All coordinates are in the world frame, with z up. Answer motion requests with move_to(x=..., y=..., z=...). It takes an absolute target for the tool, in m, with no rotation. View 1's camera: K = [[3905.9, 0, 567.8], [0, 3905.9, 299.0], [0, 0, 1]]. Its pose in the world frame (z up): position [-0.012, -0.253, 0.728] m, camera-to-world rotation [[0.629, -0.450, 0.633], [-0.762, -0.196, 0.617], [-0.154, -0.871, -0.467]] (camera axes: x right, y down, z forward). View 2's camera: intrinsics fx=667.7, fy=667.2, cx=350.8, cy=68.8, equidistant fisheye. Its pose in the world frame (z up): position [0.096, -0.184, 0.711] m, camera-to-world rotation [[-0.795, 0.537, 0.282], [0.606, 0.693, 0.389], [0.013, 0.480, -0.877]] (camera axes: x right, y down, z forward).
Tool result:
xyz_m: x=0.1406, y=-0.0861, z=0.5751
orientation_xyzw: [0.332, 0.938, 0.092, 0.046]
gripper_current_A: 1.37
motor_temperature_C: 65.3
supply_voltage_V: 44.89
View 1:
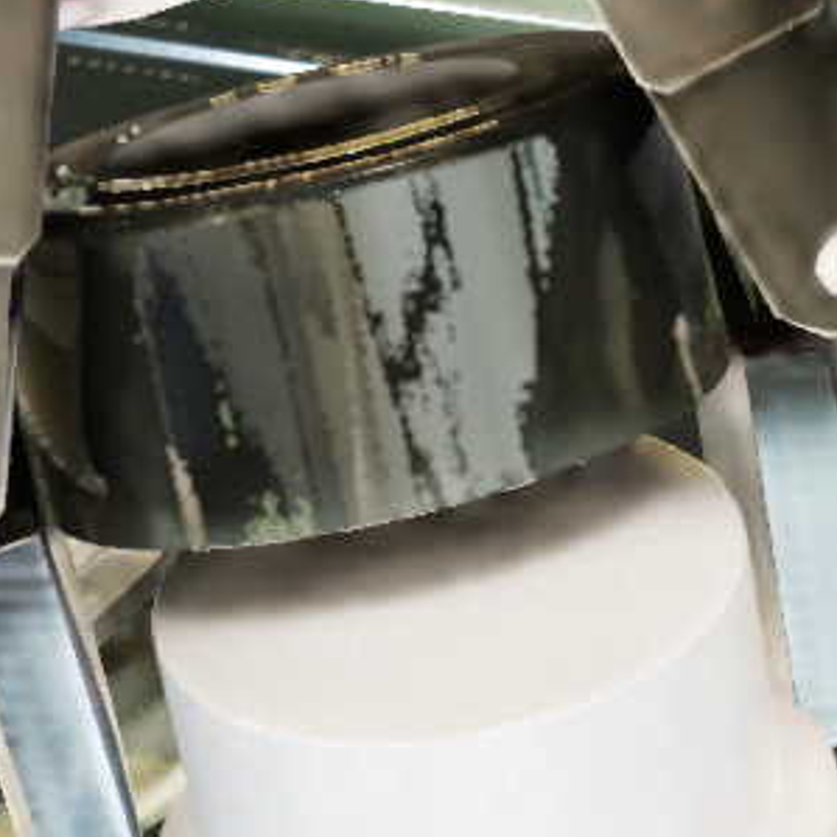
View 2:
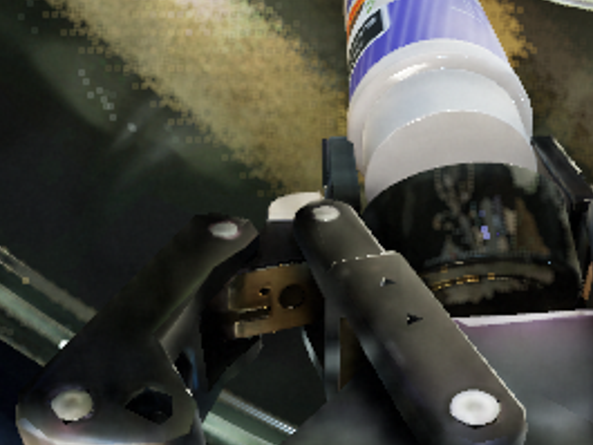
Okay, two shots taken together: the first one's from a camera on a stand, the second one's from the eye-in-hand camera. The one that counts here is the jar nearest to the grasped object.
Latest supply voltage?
44.89 V

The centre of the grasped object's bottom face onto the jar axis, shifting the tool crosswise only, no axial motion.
move_to(x=0.1390, y=-0.0905, z=0.5751)
